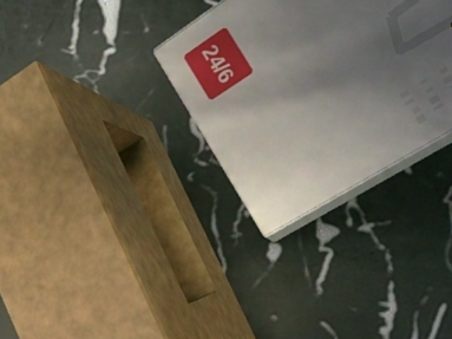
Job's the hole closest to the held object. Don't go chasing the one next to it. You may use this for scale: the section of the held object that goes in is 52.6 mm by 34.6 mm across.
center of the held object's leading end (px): [216, 153]
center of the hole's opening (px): [163, 211]
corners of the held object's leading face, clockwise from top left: [151, 49], [179, 87], [273, 243], [265, 238]
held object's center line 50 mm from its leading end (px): [406, 33]
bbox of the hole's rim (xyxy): [101, 119, 217, 303]
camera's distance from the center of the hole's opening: 18.2 cm
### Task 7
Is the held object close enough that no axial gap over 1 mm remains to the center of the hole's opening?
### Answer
no
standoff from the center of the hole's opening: 21.4 mm
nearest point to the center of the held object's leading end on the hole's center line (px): [232, 175]
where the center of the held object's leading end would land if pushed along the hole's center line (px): [145, 192]
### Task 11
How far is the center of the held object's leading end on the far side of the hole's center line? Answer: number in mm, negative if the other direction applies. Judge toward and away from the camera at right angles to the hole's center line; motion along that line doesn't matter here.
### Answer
-8.2
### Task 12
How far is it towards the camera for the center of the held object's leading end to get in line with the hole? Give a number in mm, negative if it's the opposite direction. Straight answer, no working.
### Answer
-8.2
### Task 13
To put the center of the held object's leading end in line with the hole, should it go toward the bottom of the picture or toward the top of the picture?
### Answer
down
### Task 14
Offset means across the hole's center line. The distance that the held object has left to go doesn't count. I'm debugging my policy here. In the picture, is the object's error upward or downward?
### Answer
Upward
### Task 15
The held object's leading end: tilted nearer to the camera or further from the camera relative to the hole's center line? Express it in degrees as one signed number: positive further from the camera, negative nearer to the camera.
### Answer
-5
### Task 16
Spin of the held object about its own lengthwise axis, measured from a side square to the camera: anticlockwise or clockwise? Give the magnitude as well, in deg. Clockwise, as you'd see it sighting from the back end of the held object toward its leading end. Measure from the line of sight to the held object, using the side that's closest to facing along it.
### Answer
clockwise, 12°
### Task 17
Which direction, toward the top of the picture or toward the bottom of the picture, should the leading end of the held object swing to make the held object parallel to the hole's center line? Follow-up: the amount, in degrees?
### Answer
up, 4°
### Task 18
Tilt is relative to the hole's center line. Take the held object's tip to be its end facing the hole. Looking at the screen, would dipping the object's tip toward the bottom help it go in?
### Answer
No
